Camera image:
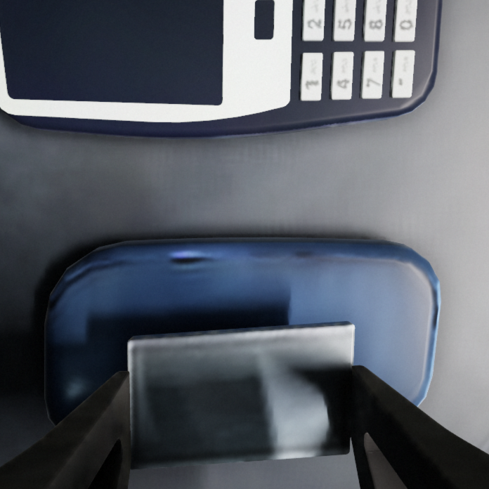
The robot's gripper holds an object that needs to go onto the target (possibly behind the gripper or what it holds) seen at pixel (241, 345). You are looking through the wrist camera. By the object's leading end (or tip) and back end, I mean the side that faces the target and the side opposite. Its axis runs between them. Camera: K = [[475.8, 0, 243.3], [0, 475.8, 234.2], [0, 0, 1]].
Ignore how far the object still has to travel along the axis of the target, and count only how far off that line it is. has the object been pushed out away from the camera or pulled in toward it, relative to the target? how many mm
pushed out away from the camera, 3 mm
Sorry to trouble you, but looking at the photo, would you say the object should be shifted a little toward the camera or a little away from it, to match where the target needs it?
toward
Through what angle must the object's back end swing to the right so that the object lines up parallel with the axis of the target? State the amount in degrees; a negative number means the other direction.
-1
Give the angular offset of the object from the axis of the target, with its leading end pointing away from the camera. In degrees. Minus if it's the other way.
10
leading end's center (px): [242, 389]
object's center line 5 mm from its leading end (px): [243, 396]
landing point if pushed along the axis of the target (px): [241, 355]
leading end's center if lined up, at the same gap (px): [241, 378]
